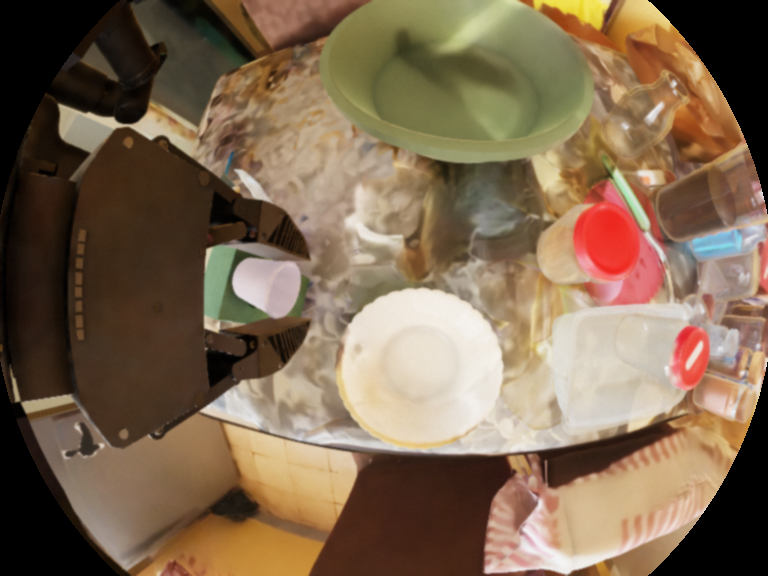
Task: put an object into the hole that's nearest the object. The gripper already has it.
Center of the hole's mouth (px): [258, 286]
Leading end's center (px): [245, 277]
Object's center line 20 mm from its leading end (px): [265, 284]
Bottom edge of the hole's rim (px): [254, 308]
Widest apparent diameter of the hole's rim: 45 px
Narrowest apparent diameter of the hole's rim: 26 px
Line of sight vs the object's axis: 50°
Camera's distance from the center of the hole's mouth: 23.1 cm
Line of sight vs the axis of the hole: 53°
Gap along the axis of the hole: 5.4 mm
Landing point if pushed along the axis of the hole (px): [240, 276]
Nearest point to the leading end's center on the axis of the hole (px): [263, 287]
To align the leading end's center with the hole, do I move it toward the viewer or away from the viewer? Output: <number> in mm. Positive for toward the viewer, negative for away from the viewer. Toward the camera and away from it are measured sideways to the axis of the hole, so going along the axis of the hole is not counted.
-25.8
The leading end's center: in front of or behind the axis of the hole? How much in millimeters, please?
25.8 mm in front
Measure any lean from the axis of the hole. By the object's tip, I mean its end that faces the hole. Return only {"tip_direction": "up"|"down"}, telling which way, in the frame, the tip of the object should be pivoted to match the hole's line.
{"tip_direction": "down"}
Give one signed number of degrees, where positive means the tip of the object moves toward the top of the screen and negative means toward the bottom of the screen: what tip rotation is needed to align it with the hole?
-5
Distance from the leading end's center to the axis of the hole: 26.2 mm
